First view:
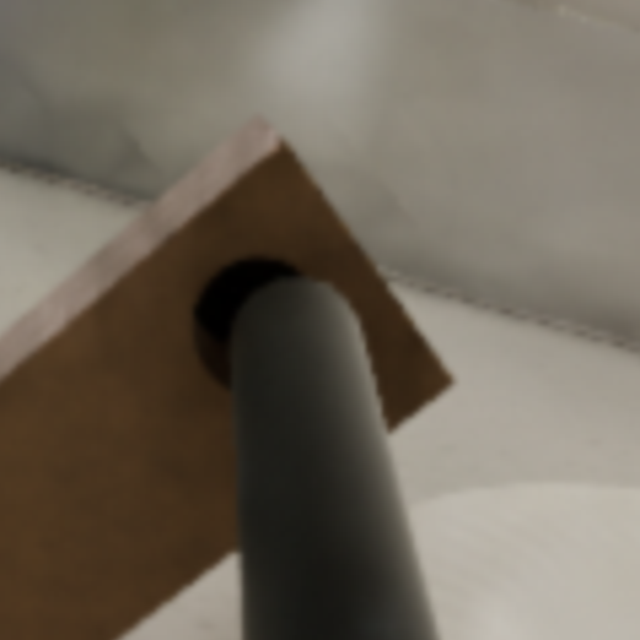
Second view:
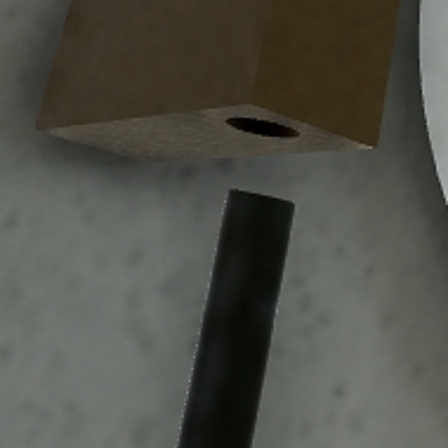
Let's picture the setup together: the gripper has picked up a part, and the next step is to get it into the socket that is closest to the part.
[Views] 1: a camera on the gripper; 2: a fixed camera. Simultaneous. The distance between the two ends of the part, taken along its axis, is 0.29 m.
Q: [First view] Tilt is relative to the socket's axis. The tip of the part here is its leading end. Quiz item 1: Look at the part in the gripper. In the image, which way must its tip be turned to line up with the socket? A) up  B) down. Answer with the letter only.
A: B

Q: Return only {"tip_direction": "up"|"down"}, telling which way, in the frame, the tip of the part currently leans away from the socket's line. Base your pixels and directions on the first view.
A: {"tip_direction": "up"}

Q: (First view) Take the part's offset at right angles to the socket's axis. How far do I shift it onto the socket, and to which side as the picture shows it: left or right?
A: 2.1 mm to the left

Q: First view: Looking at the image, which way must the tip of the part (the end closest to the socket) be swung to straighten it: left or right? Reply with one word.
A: left

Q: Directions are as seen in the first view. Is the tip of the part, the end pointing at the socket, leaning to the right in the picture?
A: Yes

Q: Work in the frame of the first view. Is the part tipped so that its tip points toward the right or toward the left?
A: Its tip points toward the right.

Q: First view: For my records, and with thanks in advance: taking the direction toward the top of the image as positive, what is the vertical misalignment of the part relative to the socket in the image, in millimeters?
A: +0.7 mm

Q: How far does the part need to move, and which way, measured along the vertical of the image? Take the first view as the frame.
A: 0.7 mm toward the bottom
